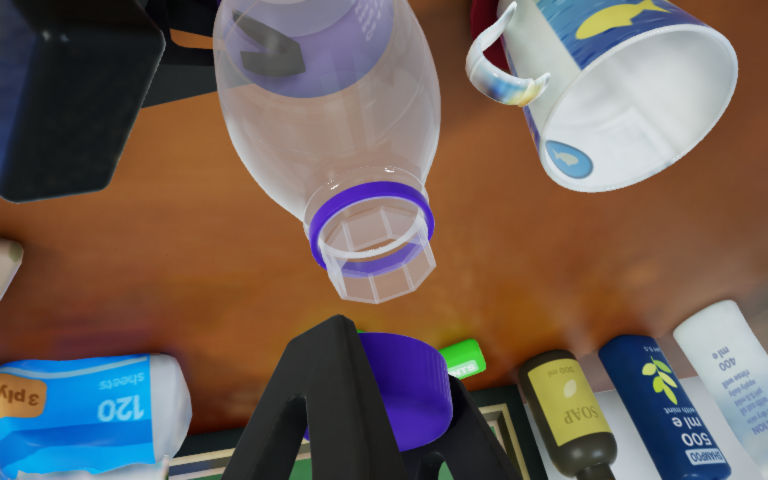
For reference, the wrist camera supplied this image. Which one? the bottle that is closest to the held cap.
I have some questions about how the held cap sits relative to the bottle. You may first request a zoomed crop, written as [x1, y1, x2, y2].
[220, 170, 530, 480]
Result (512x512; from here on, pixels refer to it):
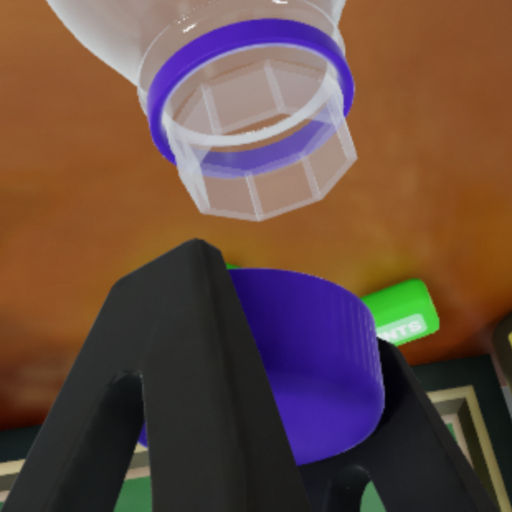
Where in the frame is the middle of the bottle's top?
(270, 168)
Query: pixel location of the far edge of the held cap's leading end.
(267, 386)
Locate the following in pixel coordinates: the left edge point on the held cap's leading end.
(128, 342)
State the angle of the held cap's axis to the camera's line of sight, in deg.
62
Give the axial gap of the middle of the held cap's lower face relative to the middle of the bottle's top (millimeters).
22.8
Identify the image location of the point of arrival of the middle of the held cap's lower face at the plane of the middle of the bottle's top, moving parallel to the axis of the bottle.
(213, 181)
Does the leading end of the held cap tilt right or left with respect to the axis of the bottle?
right
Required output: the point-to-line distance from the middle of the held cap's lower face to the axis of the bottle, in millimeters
7.7
